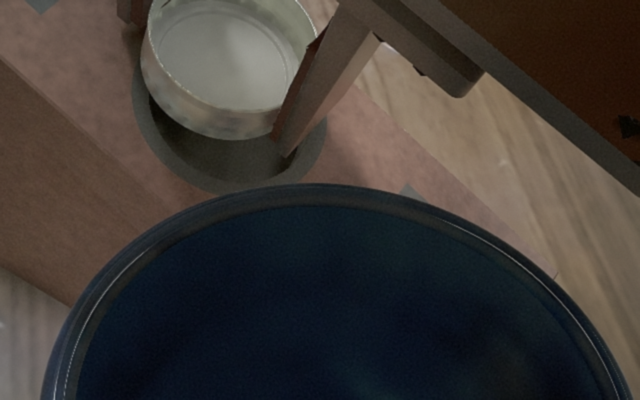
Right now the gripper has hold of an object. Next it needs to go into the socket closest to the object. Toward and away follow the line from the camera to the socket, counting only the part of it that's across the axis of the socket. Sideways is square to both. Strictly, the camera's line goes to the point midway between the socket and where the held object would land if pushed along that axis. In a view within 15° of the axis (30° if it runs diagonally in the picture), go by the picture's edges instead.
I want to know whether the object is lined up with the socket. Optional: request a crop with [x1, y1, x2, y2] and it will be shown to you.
[110, 0, 430, 320]
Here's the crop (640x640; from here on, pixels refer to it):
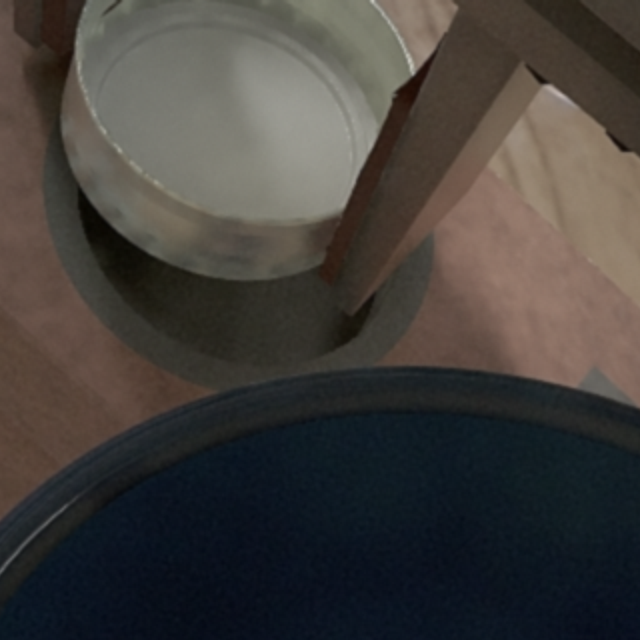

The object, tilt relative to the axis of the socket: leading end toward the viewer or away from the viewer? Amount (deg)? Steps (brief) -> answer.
If it were straight, the object would be seen about 33° from end-on
It's seen about 36° from end-on
Its rear end leans 36 - 33 = 3° away from the viewer, so its leading end points toward the viewer
So: Toward, 3°

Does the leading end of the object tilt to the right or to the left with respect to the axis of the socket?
Right

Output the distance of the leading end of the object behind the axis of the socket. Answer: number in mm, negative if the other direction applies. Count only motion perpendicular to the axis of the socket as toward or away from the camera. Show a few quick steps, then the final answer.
Leading end at (224, 140), socket at (245, 206)
Gap along the axis ≈ 3.6 mm
Pushed straight in, it lands at (215, 153)
Its miss has a component of 25.8 px away from the viewer
Scale that way ≈ 7.25 px/mm
Offset = 25.8 / 7.25 = 3.6 mm
So: 3.6

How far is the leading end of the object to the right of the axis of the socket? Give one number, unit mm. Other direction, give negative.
-6.3

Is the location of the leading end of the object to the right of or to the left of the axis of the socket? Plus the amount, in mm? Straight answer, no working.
Left, 6.3 mm
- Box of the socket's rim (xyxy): [77, 55, 403, 365]
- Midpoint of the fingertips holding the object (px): (245, 107)
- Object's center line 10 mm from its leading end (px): (244, 90)
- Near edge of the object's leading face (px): (143, 254)
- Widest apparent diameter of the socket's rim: 344 px
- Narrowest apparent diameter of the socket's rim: 289 px
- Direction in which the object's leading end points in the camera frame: [-0.31, 0.44, 0.84]
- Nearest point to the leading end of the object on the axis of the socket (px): (255, 192)
